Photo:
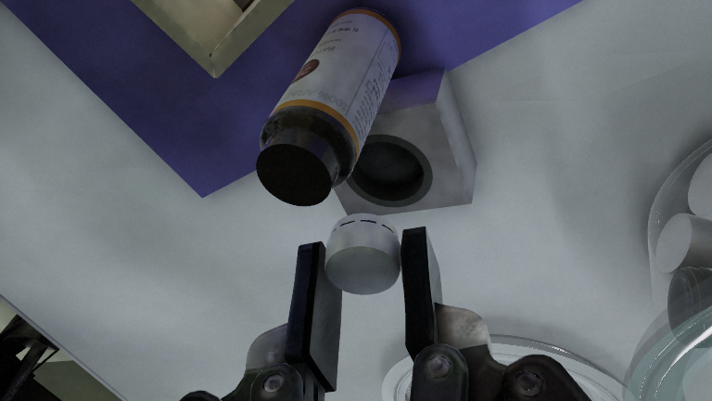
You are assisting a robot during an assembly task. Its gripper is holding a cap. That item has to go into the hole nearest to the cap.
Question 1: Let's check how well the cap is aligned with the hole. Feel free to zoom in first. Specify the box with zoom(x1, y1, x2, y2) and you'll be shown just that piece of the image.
zoom(280, 90, 480, 290)
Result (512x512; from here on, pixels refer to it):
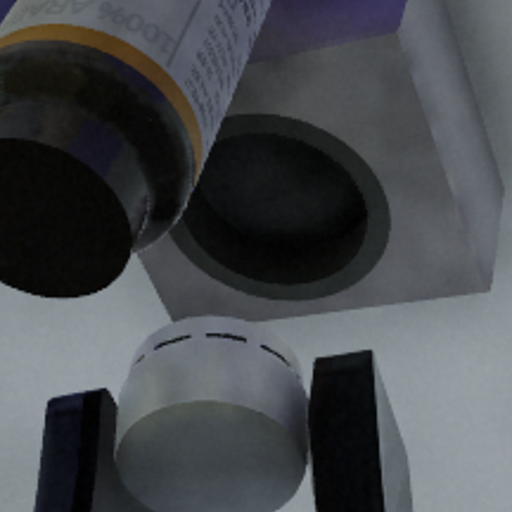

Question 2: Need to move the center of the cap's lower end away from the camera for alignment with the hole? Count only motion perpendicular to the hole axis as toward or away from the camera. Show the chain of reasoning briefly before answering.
Leading end at (216, 379), hole at (272, 212)
Gap along the axis ≈ 28.6 mm
Pushed straight in, it lands at (266, 226)
Its miss has a component of 15.1 px away from the camera
Scale that way ≈ 5.77 px/mm
Offset = 15.1 / 5.77 = 2.6 mm
=> no

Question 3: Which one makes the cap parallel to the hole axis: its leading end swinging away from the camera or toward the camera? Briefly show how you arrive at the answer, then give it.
If it were straight, the cap would be seen about 48° from end-on
It's seen about 46° from end-on
Its rear end leans 48 - 46 = 2° toward the camera, so its leading end points away from the camera
=> toward

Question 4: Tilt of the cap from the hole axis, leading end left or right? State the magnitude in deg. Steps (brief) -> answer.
Leading end at (216, 379)
10 mm back along its center line: (211, 443)
If it were straight, that would be at (195, 442)
The difference has a component of 15.9 px right
At about 8.92 px/mm, that's 15.9 / 8.92 = 1.8 mm
Its rear end leans asin(1.8 / 10) = 10° that way, so its leading end points left
=> left, 10 deg

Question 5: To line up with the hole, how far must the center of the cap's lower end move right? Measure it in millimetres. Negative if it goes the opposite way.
+0.1

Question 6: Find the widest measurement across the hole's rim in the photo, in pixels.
192 px

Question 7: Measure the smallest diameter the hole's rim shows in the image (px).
146 px

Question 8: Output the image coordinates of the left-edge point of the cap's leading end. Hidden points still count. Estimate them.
(129, 362)

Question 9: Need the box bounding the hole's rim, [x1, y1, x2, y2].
[179, 133, 367, 284]

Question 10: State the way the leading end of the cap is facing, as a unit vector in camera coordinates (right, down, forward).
[0.06, -0.66, 0.74]

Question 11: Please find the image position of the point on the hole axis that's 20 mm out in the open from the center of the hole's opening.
(238, 315)

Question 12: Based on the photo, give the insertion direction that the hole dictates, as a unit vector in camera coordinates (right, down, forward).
[0.24, -0.66, 0.71]

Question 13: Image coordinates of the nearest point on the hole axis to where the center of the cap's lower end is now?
(221, 365)
